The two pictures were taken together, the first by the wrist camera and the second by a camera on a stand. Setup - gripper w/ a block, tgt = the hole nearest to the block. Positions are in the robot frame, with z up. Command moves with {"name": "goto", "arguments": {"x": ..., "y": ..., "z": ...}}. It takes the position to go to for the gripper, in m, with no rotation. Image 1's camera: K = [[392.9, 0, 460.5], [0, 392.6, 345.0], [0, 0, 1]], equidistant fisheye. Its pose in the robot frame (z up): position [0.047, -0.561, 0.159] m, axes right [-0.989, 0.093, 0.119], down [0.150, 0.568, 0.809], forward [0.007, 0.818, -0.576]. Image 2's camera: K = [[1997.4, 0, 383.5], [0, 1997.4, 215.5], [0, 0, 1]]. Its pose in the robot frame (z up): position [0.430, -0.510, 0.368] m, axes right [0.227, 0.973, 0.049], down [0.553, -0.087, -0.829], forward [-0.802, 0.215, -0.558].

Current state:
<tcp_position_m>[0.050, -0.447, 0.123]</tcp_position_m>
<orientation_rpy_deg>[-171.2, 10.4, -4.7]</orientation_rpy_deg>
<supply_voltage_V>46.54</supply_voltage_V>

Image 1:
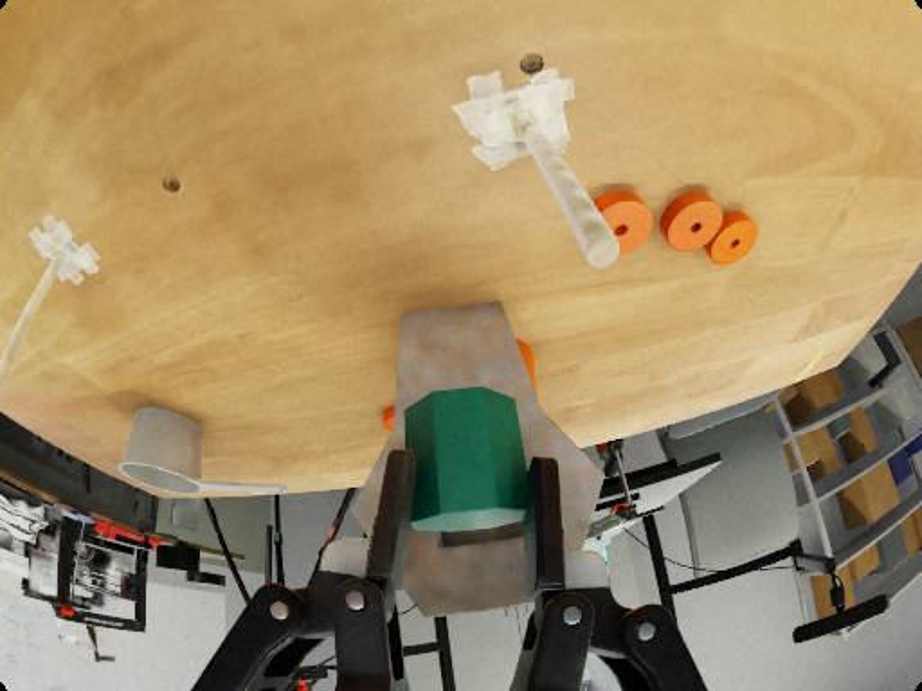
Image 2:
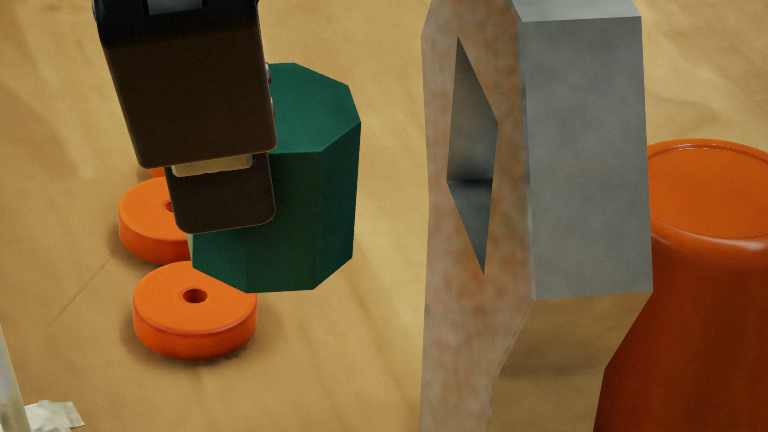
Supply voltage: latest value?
46.54 V
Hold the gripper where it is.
{"name": "goto", "arguments": {"x": 0.050, "y": -0.447, "z": 0.123}}
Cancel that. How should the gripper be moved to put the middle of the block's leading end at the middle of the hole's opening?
{"name": "goto", "arguments": {"x": 0.047, "y": -0.418, "z": 0.124}}
